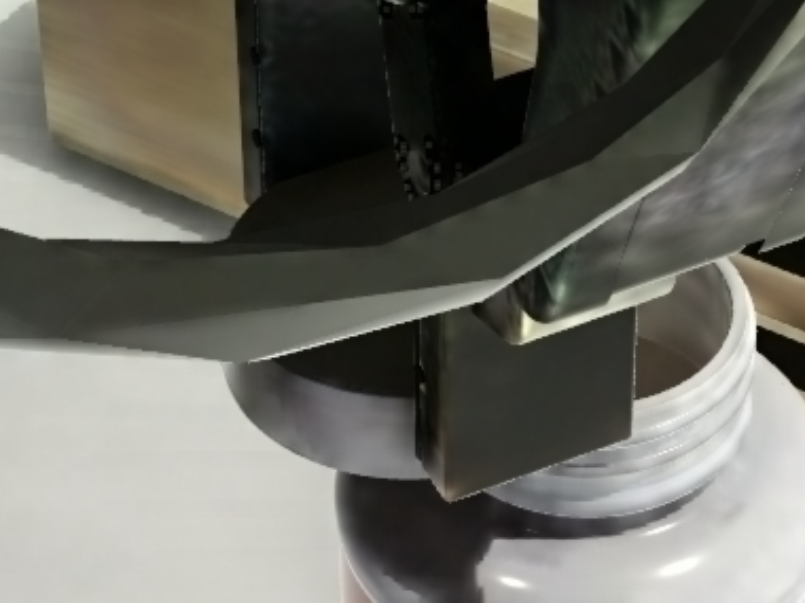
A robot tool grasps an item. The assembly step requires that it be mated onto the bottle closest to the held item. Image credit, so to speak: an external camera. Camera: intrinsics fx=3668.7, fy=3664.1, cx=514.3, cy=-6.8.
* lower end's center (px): [412, 345]
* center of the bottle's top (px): [587, 305]
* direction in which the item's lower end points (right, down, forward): [0.00, 0.80, 0.60]
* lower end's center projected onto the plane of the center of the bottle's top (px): [413, 382]
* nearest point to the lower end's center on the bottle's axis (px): [587, 268]
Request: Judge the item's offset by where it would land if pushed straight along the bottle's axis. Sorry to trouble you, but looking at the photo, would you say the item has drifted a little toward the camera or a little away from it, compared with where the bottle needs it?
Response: toward
